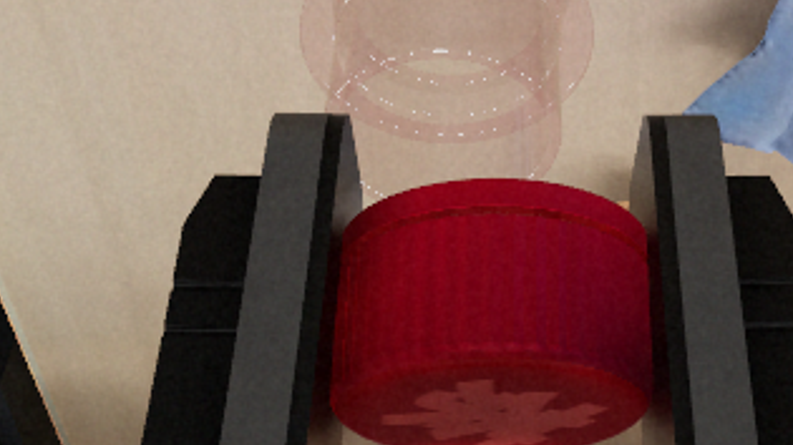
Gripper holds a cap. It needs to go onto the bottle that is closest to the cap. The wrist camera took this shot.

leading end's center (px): [495, 247]
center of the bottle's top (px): [443, 137]
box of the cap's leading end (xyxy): [340, 176, 647, 306]
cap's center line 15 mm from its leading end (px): [493, 402]
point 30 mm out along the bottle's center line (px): [432, 388]
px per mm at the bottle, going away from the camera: 6.7
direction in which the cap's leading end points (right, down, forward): [-0.03, -0.82, 0.57]
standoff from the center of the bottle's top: 14.3 mm
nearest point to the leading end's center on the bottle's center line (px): [438, 245]
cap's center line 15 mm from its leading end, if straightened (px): [495, 383]
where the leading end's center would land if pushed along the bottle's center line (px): [495, 140]

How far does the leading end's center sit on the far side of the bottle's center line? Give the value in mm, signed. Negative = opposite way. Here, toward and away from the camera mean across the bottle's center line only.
0.3

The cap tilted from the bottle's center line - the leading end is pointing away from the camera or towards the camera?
towards

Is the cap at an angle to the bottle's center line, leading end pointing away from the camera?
no

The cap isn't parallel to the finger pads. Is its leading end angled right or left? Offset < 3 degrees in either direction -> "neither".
neither
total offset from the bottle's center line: 5.5 mm
